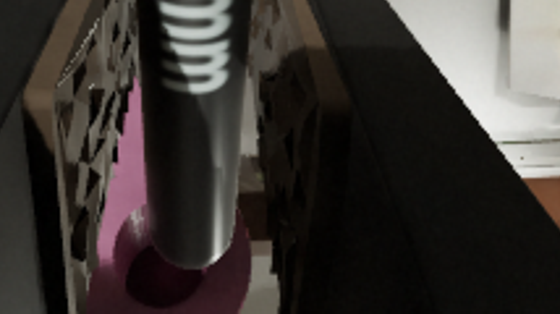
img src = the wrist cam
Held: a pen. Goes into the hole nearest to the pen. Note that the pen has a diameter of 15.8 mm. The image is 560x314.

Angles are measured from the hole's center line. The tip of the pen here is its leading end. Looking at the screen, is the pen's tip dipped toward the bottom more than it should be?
Yes

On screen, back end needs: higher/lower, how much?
Lower, 16°

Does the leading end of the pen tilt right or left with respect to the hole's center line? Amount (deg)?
0 degrees
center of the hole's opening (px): (161, 251)
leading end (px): (190, 230)
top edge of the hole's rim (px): (161, 200)
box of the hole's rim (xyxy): [113, 200, 208, 308]
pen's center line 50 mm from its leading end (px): (193, 14)
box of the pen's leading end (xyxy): [149, 192, 232, 272]
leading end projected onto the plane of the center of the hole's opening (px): (190, 249)
